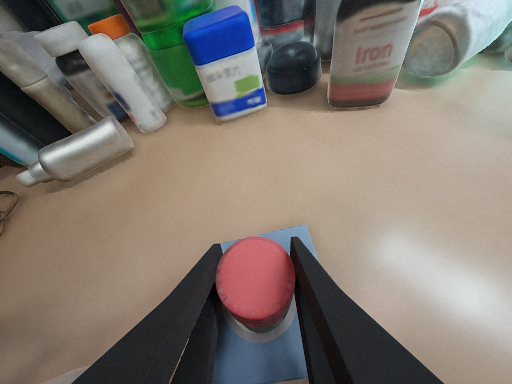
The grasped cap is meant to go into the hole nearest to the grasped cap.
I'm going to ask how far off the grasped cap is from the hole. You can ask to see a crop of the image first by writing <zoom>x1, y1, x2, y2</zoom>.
<zoom>200, 240, 330, 370</zoom>
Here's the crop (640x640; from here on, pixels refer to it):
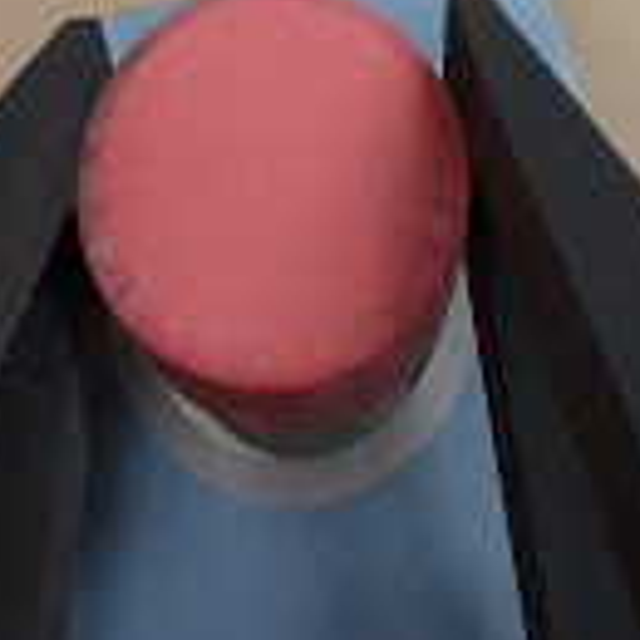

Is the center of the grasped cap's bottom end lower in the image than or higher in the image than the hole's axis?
Higher

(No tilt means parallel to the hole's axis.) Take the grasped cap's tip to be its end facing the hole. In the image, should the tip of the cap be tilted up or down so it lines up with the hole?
up

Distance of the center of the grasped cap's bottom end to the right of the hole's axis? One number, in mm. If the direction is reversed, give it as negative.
3.3

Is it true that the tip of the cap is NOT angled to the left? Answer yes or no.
no

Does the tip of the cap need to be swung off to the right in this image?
Yes.
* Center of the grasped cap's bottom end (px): x=284, y=220
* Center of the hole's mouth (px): x=287, y=261
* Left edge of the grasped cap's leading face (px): x=112, y=221
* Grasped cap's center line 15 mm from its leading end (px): x=271, y=165
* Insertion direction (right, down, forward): [0.23, 0.59, 0.78]
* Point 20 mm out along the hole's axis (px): x=237, y=222
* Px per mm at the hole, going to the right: 9.3
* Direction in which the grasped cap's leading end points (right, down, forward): [0.08, 0.66, 0.75]
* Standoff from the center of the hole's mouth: 15.7 mm
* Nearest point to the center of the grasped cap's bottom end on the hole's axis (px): x=249, y=231
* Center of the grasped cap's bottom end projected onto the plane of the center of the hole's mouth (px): x=317, y=251
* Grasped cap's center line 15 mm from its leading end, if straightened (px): x=242, y=181
